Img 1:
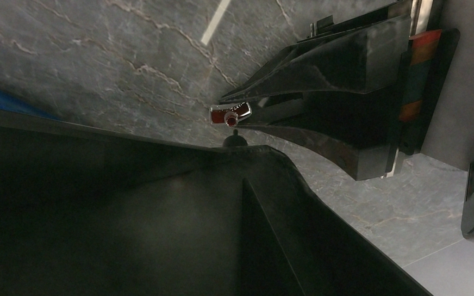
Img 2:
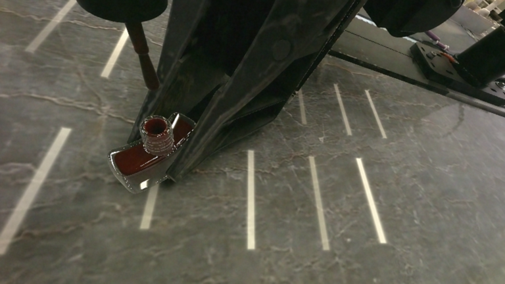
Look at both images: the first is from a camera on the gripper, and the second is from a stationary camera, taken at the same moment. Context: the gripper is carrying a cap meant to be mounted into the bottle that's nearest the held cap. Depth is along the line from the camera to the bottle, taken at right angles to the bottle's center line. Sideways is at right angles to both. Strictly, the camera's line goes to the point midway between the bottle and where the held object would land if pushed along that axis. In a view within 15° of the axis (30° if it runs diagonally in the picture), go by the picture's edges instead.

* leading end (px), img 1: (235, 130)
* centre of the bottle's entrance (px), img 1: (231, 121)
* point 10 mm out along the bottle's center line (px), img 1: (232, 125)
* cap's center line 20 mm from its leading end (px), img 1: (235, 143)
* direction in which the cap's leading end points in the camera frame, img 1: [0.01, -0.48, 0.88]
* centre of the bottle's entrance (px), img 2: (155, 126)
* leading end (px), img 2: (153, 87)
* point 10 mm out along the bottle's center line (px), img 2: (152, 111)
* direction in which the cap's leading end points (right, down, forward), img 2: [-0.24, 0.42, 0.87]
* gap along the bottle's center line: 21.0 mm
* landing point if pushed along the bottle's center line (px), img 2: (160, 124)
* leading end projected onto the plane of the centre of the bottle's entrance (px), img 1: (233, 121)
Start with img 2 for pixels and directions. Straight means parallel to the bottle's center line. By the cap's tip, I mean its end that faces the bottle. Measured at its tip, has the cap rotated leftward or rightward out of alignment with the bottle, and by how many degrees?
Rightward, 5.4°
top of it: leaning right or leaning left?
left
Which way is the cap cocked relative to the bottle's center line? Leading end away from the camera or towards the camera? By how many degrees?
away, 1.2 degrees
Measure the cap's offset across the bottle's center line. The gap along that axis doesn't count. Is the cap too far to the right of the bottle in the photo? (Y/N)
Y
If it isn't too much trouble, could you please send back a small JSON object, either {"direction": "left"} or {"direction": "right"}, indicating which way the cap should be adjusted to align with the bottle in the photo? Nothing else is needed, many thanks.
{"direction": "left"}
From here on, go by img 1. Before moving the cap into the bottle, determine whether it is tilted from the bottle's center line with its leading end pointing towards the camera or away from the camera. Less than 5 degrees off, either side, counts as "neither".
neither
